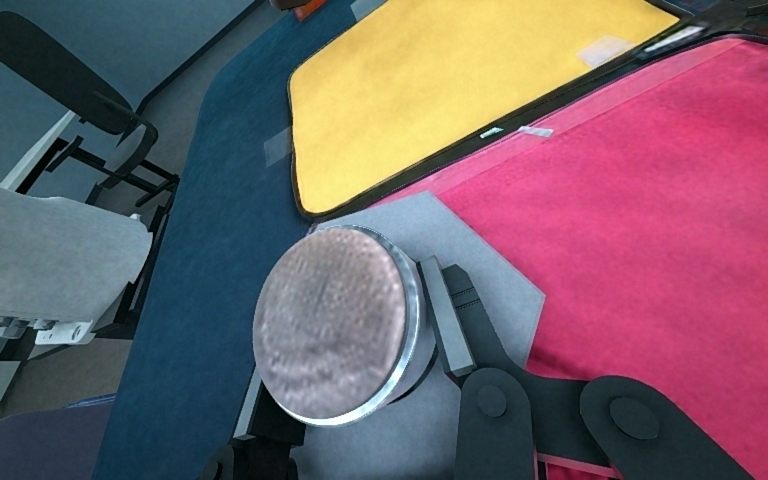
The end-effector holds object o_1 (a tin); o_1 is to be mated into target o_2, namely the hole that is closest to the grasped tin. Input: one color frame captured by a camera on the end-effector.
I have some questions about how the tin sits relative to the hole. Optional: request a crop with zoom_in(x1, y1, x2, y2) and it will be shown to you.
zoom_in(230, 160, 510, 440)
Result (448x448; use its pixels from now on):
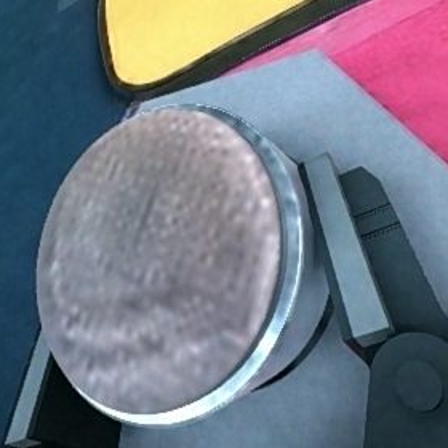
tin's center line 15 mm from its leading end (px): [180, 246]
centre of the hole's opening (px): [223, 253]
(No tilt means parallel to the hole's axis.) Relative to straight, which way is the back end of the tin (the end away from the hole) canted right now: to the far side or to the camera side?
Camera side
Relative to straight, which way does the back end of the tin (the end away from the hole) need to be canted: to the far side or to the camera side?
Far side
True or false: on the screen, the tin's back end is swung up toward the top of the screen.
False
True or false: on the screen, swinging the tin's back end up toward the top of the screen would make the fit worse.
False
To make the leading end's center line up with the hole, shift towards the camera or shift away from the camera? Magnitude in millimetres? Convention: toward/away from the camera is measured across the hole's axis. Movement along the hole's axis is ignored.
3 mm away
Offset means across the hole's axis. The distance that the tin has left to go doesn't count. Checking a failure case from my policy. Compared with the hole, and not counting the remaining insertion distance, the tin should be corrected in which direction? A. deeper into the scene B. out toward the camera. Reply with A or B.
A
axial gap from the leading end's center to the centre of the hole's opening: 10 mm
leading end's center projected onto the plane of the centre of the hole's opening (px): [232, 256]
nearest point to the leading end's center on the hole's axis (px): [205, 247]
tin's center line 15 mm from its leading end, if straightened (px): [179, 240]
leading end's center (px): [213, 251]
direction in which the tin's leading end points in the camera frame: [0.39, 0.33, 0.86]
